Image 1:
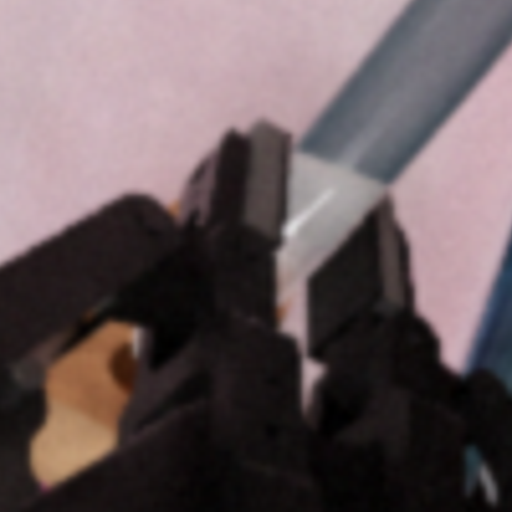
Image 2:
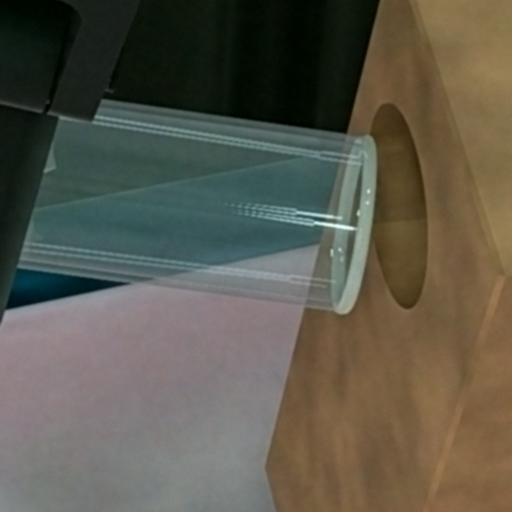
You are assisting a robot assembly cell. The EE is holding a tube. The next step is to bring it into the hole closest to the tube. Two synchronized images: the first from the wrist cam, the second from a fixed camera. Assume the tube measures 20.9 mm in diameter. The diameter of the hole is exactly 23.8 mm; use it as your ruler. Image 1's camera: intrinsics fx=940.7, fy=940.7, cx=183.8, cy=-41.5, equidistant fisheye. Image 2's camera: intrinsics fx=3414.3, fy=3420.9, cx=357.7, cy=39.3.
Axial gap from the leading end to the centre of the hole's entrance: 3.7 mm
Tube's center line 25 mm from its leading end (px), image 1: [231, 291]
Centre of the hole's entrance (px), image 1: [158, 375]
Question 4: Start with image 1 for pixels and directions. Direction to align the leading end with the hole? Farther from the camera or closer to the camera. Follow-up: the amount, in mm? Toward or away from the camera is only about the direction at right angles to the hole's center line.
3.5 mm closer
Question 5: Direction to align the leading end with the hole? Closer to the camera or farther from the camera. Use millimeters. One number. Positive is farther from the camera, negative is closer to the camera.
-3.5
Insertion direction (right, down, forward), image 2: [0.96, -0.09, 0.27]
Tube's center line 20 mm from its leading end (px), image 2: [189, 201]
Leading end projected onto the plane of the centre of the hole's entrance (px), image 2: [391, 221]
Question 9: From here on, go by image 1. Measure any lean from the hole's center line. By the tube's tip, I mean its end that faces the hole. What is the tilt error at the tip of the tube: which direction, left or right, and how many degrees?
Left, 15°
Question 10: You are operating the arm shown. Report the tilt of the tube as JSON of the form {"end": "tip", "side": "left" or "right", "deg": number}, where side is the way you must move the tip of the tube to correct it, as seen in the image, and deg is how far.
{"end": "tip", "side": "right", "deg": 15}
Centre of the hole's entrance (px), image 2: [396, 205]
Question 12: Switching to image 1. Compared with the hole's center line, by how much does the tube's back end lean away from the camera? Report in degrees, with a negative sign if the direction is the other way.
-4
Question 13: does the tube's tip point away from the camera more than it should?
yes
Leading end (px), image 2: [360, 225]
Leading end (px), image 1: [170, 356]
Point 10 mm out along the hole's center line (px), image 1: [172, 343]
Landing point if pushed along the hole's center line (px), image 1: [165, 368]
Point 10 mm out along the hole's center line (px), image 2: [312, 214]
